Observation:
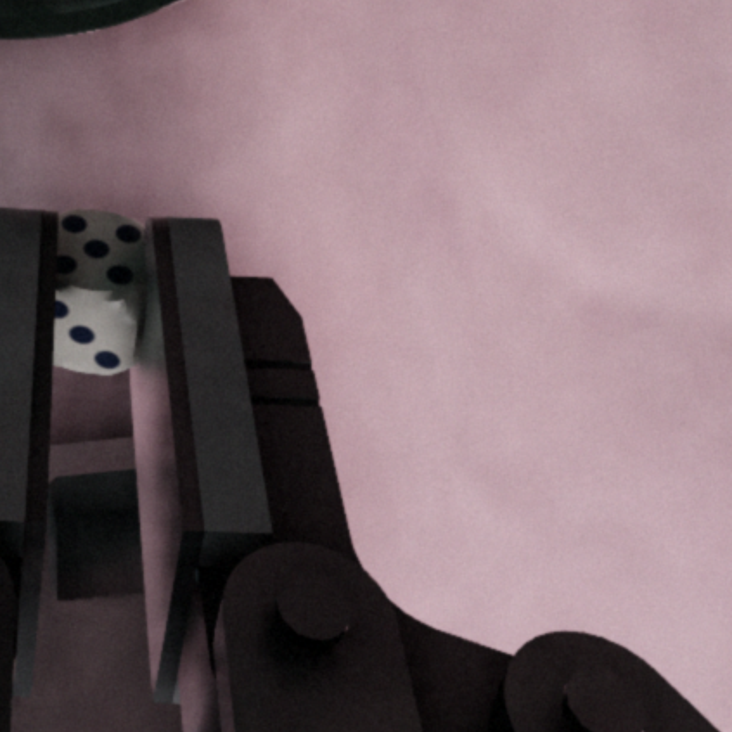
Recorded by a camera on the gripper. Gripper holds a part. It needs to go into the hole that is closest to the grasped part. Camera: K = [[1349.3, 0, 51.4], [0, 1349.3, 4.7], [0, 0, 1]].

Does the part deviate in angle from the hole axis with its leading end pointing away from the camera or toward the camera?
Away
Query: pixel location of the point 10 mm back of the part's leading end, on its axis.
[95, 260]
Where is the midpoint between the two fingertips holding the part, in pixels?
[96, 333]
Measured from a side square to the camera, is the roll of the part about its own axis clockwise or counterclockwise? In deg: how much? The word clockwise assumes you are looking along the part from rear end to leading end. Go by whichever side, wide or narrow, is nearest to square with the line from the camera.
Clockwise, 5.0 degrees
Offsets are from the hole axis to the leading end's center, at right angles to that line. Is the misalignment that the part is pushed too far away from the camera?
No
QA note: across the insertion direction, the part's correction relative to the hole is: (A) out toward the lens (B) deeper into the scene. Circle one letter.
B
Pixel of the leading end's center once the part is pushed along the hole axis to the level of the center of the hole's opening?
[123, 543]
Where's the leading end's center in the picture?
[87, 330]
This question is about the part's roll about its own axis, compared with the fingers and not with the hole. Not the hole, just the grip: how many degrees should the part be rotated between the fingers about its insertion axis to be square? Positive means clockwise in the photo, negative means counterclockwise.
-10.1°
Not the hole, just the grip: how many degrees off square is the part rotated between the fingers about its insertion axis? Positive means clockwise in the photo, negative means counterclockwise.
10.1°
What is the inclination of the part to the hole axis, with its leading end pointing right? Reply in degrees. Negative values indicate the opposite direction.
-10.7
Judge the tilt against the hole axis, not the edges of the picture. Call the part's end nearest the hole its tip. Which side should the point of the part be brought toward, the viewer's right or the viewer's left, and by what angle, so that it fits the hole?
The viewer's right, 10.7°
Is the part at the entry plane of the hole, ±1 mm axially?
No
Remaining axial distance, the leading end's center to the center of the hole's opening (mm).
33.1 mm
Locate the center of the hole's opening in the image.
[121, 529]
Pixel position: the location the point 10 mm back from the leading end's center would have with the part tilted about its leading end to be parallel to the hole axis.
[75, 256]
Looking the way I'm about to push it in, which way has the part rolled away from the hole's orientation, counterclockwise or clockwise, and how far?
Clockwise, 11.9°.
